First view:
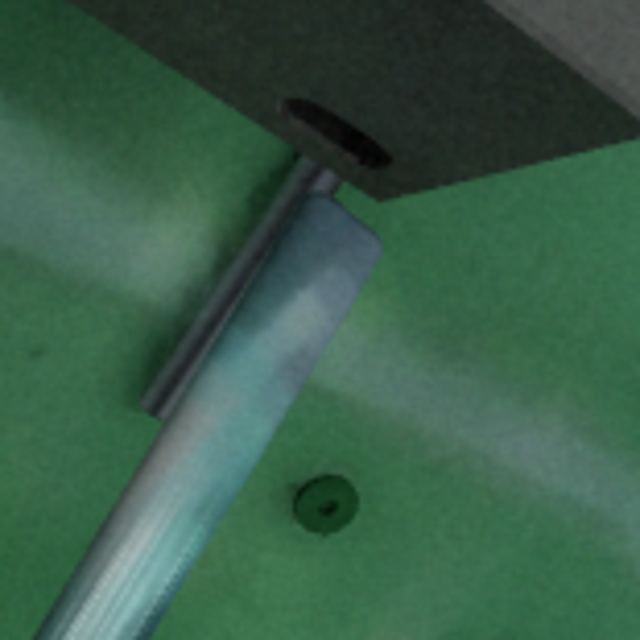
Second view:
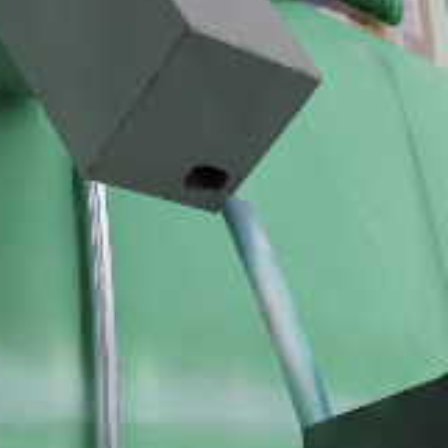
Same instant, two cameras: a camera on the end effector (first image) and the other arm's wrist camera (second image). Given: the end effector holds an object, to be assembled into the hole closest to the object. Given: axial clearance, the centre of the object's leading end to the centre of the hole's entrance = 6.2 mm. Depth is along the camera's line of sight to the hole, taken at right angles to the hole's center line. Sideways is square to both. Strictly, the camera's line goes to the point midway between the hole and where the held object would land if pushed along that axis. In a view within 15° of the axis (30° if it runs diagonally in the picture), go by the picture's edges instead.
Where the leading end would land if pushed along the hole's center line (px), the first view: (374, 154)
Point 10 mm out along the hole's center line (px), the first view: (289, 237)
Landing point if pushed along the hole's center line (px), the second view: (221, 179)
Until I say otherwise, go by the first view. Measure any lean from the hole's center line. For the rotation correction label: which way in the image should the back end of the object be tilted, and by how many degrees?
Right, 8°
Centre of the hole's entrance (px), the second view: (206, 179)
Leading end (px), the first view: (347, 218)
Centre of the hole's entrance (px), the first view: (334, 134)
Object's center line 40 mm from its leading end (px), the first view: (110, 605)
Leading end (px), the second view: (235, 204)
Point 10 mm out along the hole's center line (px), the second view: (229, 219)
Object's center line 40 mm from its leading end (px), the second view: (302, 381)
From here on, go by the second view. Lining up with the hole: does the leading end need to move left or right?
Left
